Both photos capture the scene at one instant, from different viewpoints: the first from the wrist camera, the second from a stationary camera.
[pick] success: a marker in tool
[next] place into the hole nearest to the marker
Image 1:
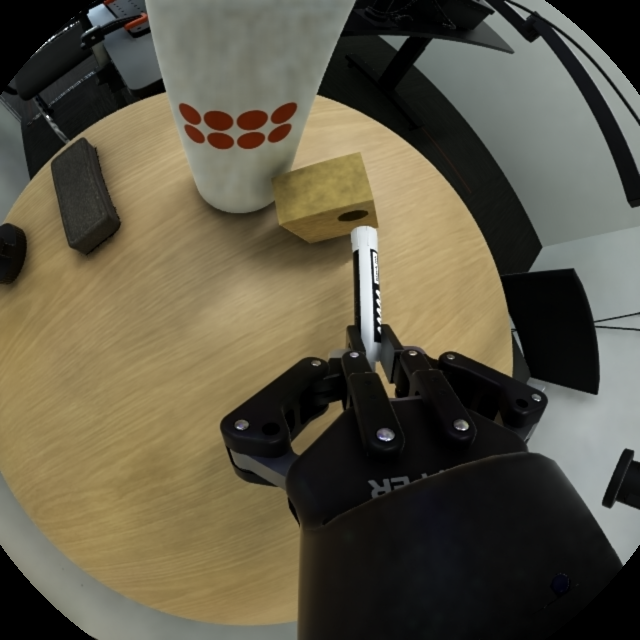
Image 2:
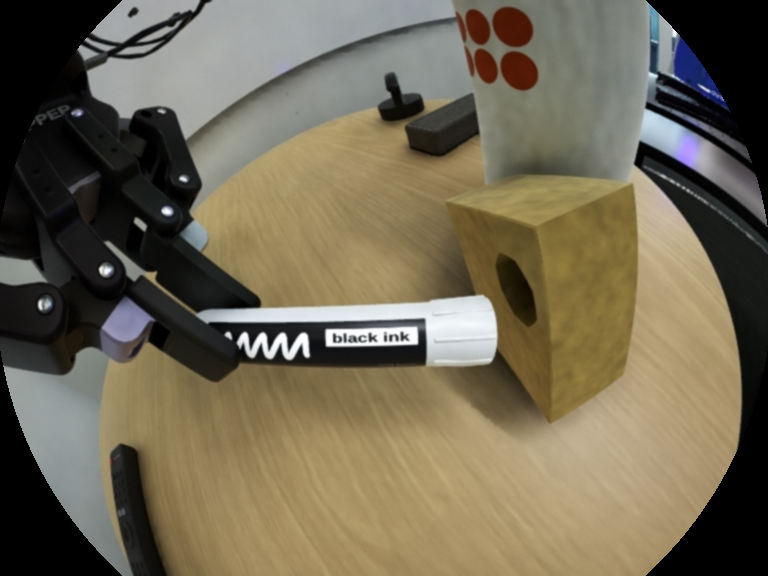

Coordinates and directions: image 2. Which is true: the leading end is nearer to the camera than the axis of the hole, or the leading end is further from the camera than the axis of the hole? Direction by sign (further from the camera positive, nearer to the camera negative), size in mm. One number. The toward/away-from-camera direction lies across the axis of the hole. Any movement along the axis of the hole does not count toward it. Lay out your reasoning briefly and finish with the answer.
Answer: Image 2: leading end at x=486, y=330, hole at x=514, y=290
Image 1: leading end at x=363, y=232, hole at x=352, y=216
Let g be the gap along the axis, d the offset away from image 2's camera, and s the offset downward in image 2
s ≈ 6.8 mm
In image 2 it looks 11.9 mm out along the axis: 0.94 g + 0.35 d - 0.02 s = 11.9
In image 1 it looks 5.1 mm across the axis (right is positive): -0.76 d + 0.65 s = 5.1
Solving: g = 13.1 mm, d = -0.9 mm
=> -0.9

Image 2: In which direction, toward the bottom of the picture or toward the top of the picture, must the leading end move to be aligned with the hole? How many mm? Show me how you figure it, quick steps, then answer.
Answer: Leading end at x=486, y=330, hole at x=514, y=290
Gap along the axis ≈ 13.1 mm
Pushed straight in, it lands at x=525, y=311
Its miss has a component of 23.2 px toward the bottom of the picture
Scale that way ≈ 3.42 px/mm
Offset = 23.2 / 3.42 = 6.8 mm
=> 6.8 mm up

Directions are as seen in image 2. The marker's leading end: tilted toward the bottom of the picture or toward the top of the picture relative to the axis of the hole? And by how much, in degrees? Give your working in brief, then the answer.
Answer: Leading end at x=486, y=330
50 mm back along its center line: x=310, y=337
If it were straight, that would be at x=327, y=393
The difference has a component of 58.0 px toward the top of the picture
At about 3.39 px/mm, that's 58.0 / 3.39 = 17.1 mm
Its rear end leans asin(17.1 / 50) = 20° that way, so its leading end points toward the bottom of the picture
=> 20° down

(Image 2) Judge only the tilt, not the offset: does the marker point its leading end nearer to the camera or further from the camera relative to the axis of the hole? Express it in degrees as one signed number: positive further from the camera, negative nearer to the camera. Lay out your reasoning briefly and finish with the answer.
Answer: If it were straight, the marker would be seen about 79° from end-on
It's seen about 73° from end-on
Its rear end leans 79 - 73 = 6° nearer to the camera, so its leading end points further from the camera
=> 6

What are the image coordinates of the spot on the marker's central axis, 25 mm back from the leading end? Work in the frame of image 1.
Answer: x=365, y=263

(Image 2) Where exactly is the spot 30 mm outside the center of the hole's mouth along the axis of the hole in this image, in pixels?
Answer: x=422, y=332

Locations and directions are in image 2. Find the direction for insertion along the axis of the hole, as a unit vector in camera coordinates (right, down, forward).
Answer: [0.91, -0.40, -0.09]

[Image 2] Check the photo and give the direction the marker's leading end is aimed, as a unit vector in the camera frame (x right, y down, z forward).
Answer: [1.00, -0.04, -0.07]

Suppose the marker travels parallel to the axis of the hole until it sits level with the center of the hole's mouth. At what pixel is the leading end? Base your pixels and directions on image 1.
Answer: x=360, y=216

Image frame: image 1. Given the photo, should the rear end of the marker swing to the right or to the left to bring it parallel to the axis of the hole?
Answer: right

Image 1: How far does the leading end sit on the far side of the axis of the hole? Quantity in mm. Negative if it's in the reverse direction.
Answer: 4.6
